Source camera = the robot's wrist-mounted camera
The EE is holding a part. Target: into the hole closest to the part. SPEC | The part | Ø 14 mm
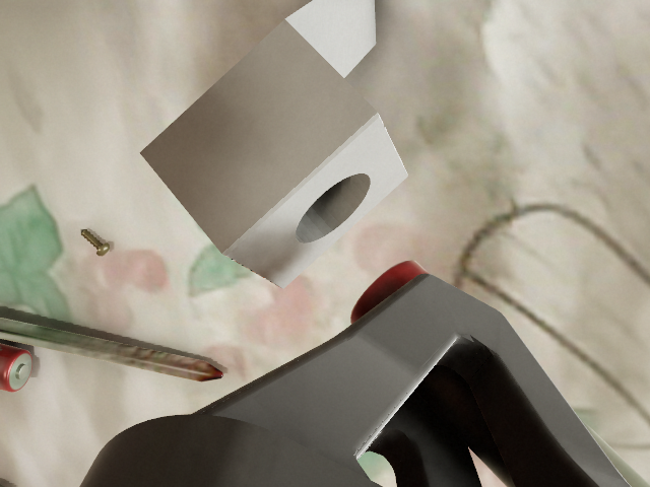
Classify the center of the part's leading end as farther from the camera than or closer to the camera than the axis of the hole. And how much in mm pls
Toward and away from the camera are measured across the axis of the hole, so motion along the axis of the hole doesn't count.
0.1 mm farther

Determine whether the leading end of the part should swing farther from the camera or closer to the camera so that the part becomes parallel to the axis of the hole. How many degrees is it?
1.3° closer

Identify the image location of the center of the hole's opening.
(333,209)

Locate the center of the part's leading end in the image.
(376,285)

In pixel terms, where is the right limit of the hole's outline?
(369,176)

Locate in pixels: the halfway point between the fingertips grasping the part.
(429,334)

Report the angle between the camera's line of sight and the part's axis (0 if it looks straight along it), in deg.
73.6

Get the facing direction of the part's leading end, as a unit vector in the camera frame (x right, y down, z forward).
[-0.66, -0.66, 0.36]

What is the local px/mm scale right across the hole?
6.2

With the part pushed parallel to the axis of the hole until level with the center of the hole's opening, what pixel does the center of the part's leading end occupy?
(319,222)

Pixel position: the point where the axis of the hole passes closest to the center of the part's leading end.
(390,272)
